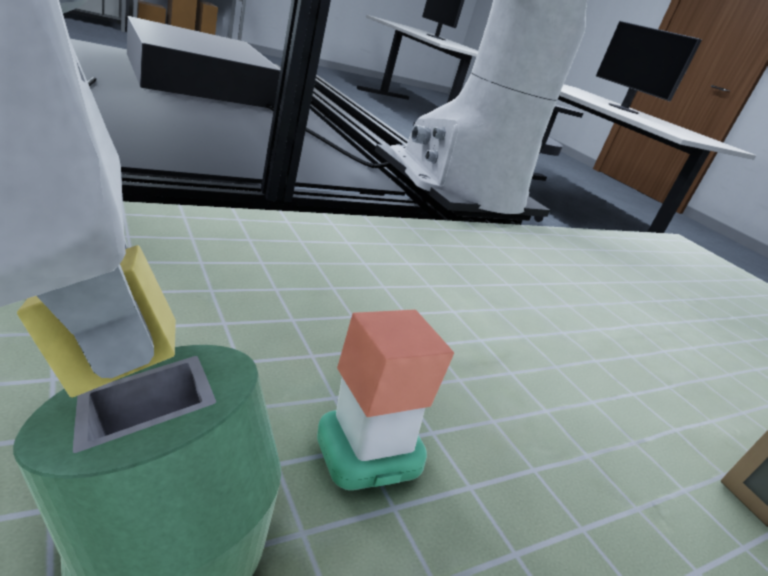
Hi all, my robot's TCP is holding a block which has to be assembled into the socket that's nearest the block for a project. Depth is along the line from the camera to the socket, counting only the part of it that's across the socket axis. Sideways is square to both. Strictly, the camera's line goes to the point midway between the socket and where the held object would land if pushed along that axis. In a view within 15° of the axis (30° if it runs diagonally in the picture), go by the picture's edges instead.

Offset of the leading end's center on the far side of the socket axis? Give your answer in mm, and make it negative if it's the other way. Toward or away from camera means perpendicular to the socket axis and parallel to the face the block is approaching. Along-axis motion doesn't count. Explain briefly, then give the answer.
Leading end at [128, 356], socket at [143, 397]
Gap along the axis ≈ 12.8 mm
Pushed straight in, it lands at [139, 386]
Its miss has a component of 11.8 px away from the camera
Scale that way ≈ 1.2 px/mm
Offset = 11.8 / 1.2 = 9.8 mm
Final answer: +9.8

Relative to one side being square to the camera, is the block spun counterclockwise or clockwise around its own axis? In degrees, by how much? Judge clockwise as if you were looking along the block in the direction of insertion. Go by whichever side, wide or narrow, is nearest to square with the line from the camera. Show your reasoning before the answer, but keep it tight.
Across its leading end, its midline runs from [79, 375] to [176, 337]
Square to the camera, that would run from [78, 381] to [174, 333]
So it's rolled about 15° clockwise
Final answer: Clockwise, 15°

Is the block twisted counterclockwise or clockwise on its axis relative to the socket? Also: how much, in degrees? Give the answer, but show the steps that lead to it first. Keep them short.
Across its leading end, its midline runs from [79, 375] to [176, 337]
Matched to the socket, that would run from [78, 378] to [175, 335]
So it's rolled about 7° clockwise
Final answer: Clockwise, 7°
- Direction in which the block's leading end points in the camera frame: [0.27, 0.88, 0.40]
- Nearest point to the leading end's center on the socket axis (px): [133, 366]
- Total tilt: 9°
